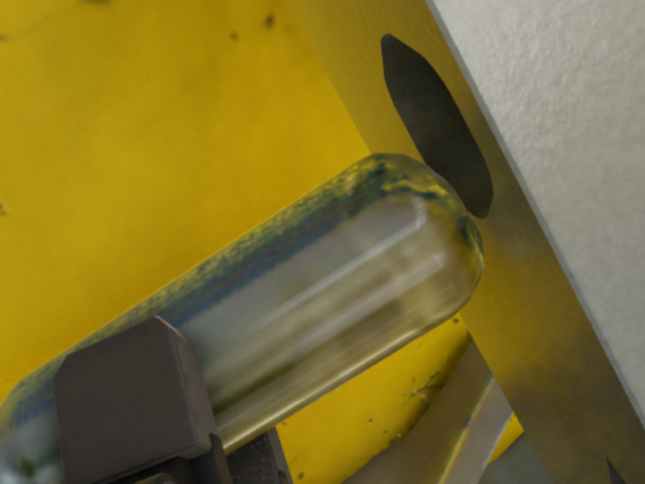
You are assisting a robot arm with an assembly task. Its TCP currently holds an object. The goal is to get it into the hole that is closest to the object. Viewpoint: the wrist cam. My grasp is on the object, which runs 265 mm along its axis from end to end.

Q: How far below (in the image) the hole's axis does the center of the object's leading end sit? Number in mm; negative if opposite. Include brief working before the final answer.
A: Leading end at (454, 208), hole at (433, 129)
Gap along the axis ≈ 1.5 mm
Pushed straight in, it lands at (463, 203)
Its miss has a component of 78.2 px down in the image
Scale that way ≈ 6.84 px/mm
Offset = 78.2 / 6.84 = 11.4 mm
=> 11.4

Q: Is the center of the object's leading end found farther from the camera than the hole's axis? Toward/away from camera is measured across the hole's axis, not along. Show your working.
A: Leading end at (454, 208), hole at (433, 129)
Gap along the axis ≈ 1.5 mm
Pushed straight in, it lands at (463, 203)
Its miss has a component of 11.1 px farther from the camera
Scale that way ≈ 1.8 px/mm
Offset = 11.1 / 1.8 = 6.2 mm
=> Yes

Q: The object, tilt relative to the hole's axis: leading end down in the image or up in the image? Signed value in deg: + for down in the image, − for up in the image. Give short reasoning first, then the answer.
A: Leading end at (454, 208)
50 mm back along its center line: (180, 381)
If it were straight, that would be at (175, 372)
The difference has a component of 10.5 px down in the image
At about 6.3 px/mm, that's 10.5 / 6.3 = 1.7 mm
Its tail end leans asin(1.7 / 50) = 2° that way, so its leading end points up in the image
=> -2

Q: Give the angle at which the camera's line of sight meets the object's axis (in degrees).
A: 76 degrees

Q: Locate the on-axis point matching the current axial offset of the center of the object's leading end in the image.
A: (424, 135)

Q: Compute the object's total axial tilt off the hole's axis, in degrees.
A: 2 degrees
